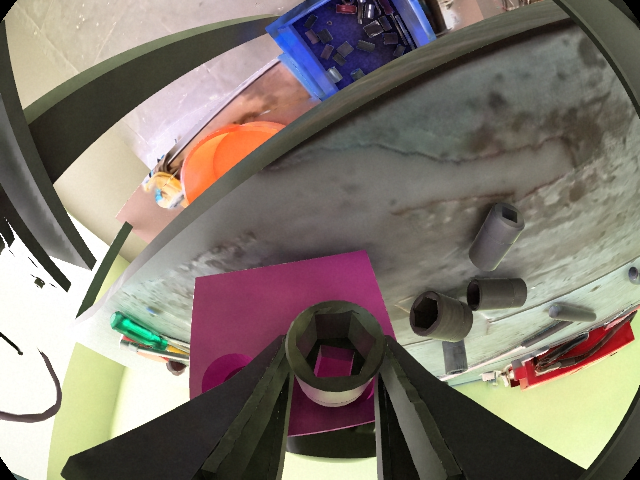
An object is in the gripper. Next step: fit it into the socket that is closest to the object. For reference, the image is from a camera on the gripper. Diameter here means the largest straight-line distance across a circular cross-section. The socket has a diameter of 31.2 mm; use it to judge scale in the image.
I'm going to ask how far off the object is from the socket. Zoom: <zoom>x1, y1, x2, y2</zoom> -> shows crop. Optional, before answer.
<zoom>250, 290, 420, 460</zoom>
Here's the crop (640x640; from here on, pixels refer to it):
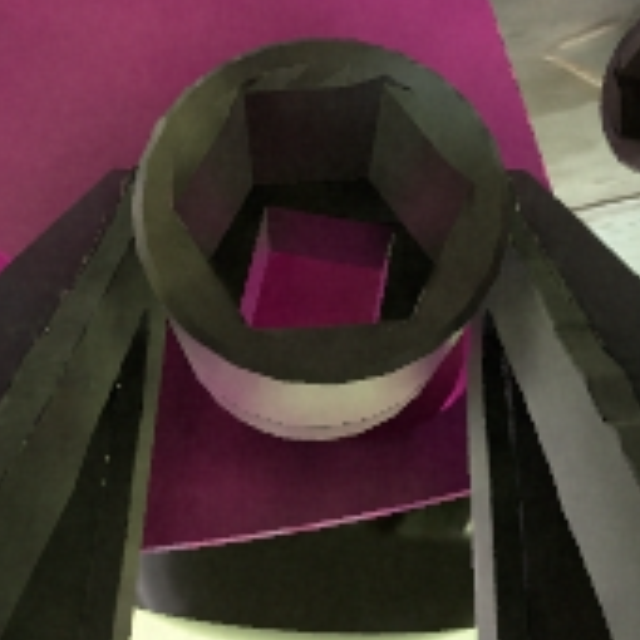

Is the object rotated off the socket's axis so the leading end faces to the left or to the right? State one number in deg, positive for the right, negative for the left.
-1

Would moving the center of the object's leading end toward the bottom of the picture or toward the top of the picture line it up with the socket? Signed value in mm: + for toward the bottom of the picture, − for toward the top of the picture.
-1.4

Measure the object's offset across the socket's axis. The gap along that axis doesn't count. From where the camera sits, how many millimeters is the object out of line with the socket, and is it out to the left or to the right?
4.3 mm, to the left

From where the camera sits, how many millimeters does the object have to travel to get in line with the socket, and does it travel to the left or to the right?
4.3 mm, to the right

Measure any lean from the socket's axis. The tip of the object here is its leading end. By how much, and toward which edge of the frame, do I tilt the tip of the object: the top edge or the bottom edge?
2° toward the top edge

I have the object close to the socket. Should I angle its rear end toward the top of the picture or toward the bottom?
Bottom
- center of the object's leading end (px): [314, 314]
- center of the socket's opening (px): [352, 307]
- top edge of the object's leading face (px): [311, 194]
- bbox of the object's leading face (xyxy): [181, 194, 445, 441]
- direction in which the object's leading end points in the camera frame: [0.03, 0.67, 0.74]
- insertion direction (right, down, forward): [0.05, 0.65, 0.76]
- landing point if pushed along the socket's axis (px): [314, 320]
